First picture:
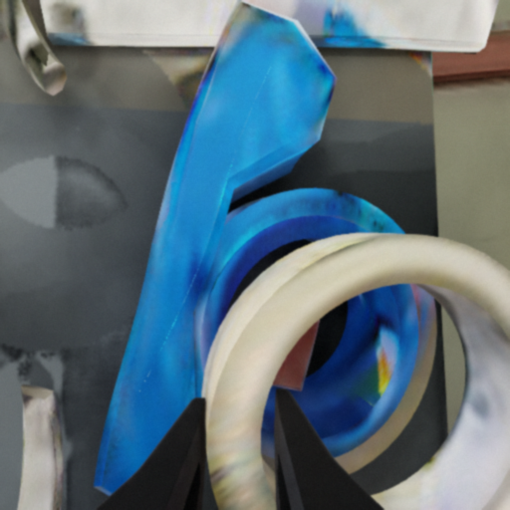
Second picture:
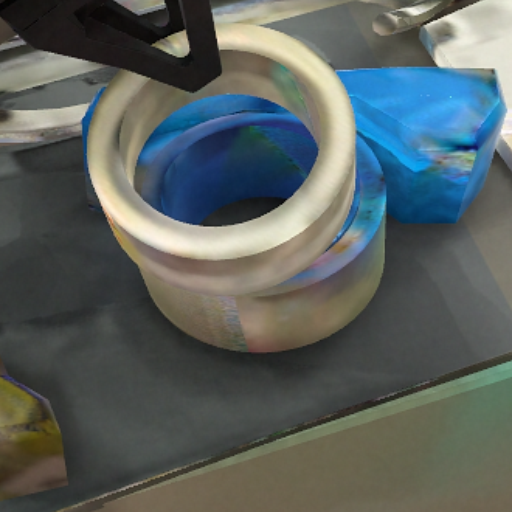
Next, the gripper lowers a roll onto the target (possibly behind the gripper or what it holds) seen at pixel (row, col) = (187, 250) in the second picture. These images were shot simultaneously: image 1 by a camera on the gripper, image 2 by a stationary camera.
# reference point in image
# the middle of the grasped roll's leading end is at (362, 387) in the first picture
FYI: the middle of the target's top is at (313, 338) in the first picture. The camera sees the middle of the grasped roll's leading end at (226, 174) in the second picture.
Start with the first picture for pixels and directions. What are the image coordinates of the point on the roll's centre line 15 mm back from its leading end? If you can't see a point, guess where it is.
(388, 408)
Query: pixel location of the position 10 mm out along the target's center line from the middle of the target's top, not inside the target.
(321, 344)
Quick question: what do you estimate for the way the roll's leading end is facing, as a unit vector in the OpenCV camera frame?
[-0.24, -0.09, 0.97]
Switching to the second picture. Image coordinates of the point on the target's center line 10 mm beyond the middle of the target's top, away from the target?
(249, 172)
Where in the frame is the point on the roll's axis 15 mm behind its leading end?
(222, 153)
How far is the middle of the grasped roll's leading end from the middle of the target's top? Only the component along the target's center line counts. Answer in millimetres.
23.5 mm
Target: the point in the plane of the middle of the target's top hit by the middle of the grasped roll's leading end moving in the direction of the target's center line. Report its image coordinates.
(230, 211)
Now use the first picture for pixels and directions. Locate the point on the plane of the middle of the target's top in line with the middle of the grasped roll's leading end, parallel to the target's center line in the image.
(336, 368)
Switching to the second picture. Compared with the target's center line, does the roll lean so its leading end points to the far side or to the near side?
Far side
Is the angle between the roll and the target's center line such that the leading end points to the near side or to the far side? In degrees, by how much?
6° to the far side
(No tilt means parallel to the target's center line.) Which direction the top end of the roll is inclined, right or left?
It is inclined to the left.
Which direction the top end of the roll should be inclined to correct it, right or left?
It should be inclined to the right.
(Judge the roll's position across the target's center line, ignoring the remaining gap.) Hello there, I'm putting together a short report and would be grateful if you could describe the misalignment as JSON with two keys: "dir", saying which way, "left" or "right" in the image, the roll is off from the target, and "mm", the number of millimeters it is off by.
{"dir": "left", "mm": 8.8}
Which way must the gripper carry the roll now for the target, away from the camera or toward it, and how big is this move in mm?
Away from the camera, 11.1 mm.
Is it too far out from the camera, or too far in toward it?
Too far in toward the camera, 11.1 mm.
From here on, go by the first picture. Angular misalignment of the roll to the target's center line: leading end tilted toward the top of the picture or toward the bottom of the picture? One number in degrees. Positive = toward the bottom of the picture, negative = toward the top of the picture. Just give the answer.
-5
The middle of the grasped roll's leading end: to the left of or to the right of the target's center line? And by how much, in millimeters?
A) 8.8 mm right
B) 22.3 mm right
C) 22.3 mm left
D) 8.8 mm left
A
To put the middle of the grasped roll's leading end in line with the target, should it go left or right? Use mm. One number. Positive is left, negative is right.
8.8
